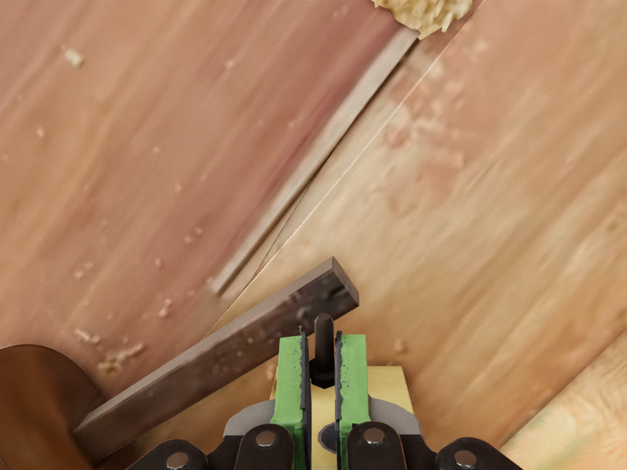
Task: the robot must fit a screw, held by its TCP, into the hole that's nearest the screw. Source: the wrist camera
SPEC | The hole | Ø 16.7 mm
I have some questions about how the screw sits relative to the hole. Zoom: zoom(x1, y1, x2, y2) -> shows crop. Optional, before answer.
zoom(200, 230, 440, 470)
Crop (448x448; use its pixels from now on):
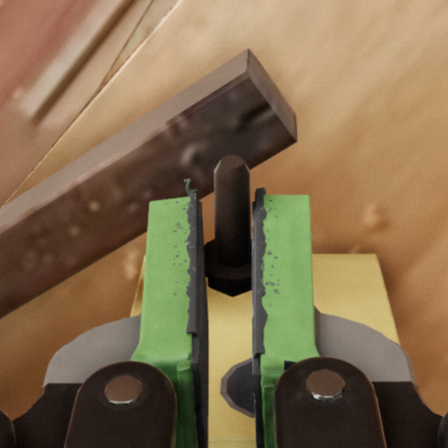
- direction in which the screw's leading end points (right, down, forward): [0.02, 0.91, 0.40]
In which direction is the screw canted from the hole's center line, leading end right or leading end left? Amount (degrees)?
left, 1°
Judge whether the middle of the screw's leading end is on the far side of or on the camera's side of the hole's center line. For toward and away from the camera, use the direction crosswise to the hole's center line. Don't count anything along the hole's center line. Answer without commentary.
camera's side
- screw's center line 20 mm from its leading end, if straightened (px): [230, 163]
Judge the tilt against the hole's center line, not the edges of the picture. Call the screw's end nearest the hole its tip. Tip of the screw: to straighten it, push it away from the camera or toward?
Toward
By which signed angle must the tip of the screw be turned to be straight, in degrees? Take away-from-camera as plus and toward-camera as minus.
-11°
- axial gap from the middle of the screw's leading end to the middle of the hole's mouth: 23.6 mm
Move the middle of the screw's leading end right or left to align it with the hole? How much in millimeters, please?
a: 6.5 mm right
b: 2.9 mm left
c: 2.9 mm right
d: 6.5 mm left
a
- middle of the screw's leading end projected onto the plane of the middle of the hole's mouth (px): [236, 408]
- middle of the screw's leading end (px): [233, 279]
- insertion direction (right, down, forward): [0.03, 0.97, 0.22]
